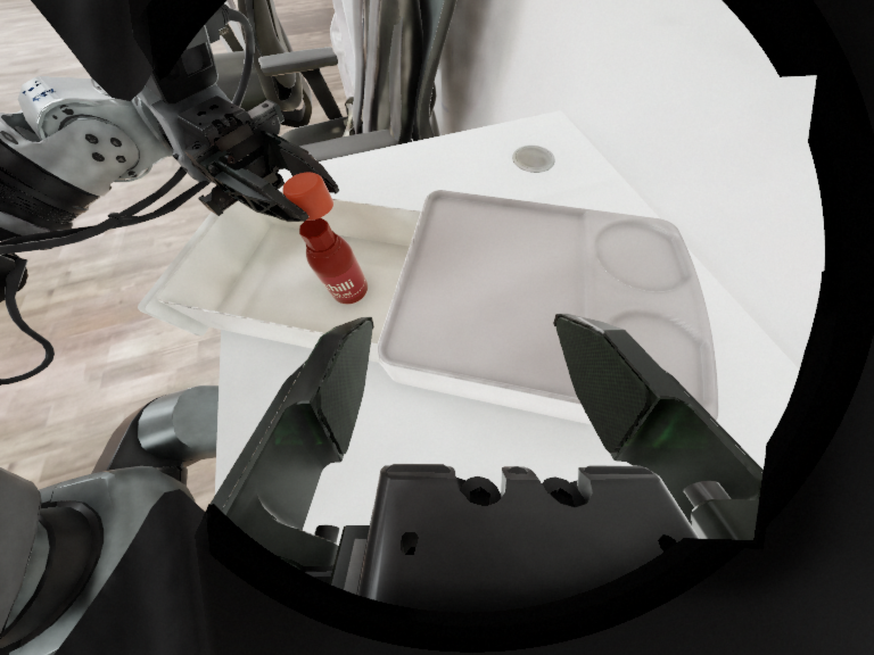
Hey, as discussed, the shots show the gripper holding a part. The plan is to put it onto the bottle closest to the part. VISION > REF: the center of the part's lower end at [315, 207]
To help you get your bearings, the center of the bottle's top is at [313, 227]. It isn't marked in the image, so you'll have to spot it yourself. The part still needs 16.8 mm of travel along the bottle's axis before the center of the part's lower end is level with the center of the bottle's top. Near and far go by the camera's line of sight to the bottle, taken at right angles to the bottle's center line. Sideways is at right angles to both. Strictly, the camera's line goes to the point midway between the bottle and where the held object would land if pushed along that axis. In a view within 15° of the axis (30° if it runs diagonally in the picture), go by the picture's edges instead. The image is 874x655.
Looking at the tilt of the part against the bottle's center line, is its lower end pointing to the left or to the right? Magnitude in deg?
1° right
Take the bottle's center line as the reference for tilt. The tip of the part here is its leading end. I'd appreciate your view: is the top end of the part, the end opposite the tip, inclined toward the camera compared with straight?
No
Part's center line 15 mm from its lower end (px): [305, 189]
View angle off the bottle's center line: 51°
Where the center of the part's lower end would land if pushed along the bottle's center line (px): [324, 223]
